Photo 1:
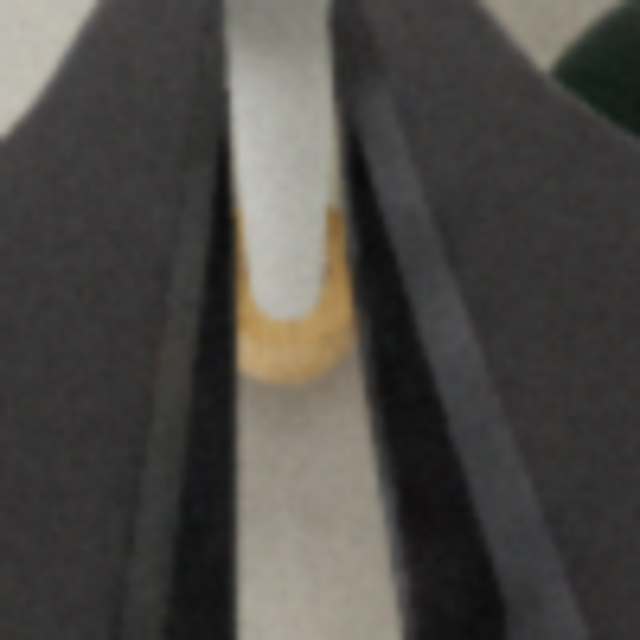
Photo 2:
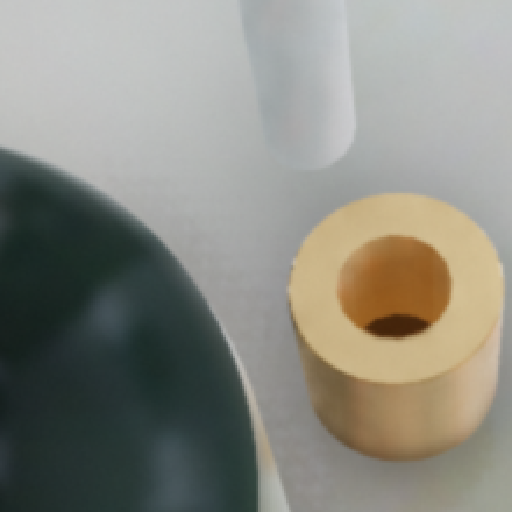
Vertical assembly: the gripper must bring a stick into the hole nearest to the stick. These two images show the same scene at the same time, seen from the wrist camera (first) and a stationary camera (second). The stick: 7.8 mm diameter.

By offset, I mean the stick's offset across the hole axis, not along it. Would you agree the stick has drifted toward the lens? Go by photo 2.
No
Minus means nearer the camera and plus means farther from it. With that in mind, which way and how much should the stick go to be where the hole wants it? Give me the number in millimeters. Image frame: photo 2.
-5.7 mm
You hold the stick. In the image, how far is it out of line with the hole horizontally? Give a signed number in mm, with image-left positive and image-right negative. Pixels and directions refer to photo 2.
+6.1 mm
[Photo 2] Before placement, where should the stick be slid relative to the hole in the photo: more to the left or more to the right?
It should be slid more to the right.
